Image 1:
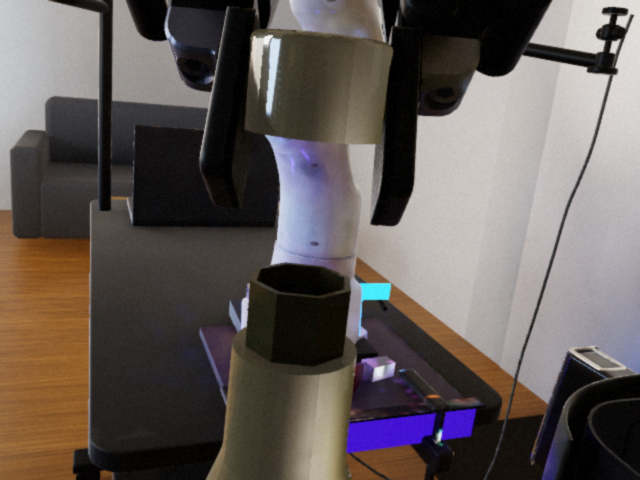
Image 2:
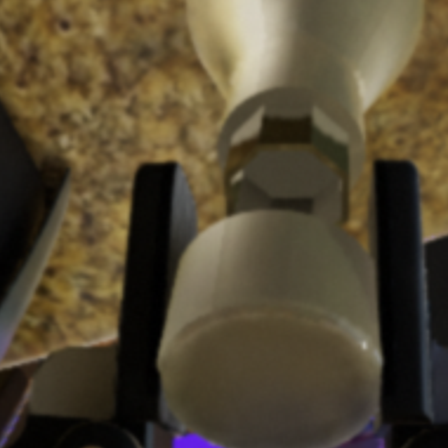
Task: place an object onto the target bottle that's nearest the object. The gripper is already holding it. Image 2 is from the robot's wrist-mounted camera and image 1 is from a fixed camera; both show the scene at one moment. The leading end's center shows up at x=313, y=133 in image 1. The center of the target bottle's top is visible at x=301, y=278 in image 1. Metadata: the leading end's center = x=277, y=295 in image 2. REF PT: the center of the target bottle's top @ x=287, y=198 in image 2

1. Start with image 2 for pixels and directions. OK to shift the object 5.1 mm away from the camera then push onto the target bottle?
Yes. It's already straight, so go ahead.
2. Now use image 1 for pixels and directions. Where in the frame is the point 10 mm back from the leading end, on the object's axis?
x=318, y=86
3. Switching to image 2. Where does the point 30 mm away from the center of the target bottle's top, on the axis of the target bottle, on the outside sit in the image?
x=278, y=300
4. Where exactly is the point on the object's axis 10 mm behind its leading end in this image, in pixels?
x=274, y=341
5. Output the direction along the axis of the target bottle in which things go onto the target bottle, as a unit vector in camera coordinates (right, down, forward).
[-0.01, -0.43, 0.90]
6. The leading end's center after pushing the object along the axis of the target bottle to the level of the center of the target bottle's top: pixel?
x=288, y=175
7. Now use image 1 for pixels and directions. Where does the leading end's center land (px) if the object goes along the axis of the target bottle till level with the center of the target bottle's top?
x=298, y=285
